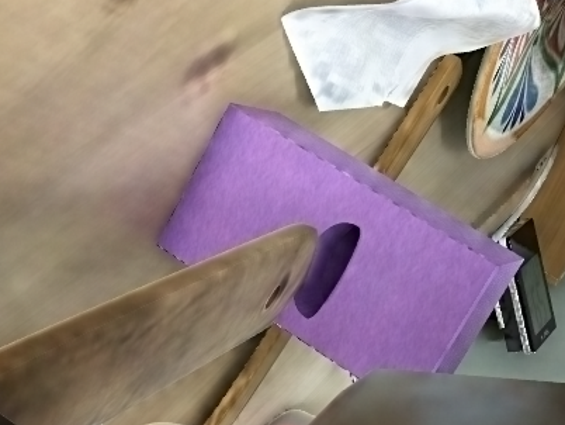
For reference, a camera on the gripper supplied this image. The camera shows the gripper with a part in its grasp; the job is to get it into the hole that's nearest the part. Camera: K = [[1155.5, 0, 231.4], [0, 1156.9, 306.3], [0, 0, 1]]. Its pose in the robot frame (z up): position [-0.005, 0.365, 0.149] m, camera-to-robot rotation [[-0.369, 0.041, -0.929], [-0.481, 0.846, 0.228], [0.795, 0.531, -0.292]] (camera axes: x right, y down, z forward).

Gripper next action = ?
Tilt the part's back end 5° toward the top of the picture and 2° further from the camera, pivoting on its leading end. Shift the part 1.1 mm toward the bottom of the picture and 7.5 mm further from the camera. Then slide it straight in.
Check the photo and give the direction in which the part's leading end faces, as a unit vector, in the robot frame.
[-0.99, -0.10, -0.09]
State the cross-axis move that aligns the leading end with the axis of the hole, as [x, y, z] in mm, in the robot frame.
[-0.3, 5.7, -5.1]
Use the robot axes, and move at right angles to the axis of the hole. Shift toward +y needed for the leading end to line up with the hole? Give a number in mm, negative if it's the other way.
5.7
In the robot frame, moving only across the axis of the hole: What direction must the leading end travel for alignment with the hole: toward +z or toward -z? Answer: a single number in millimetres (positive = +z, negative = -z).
-5.1
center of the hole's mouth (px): (322,267)
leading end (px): (286,268)
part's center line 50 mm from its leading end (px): (209,305)
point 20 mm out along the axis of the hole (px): (297,271)
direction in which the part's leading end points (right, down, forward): [0.34, -0.17, 0.92]
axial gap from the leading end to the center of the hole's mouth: 47.8 mm
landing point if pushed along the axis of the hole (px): (348,259)
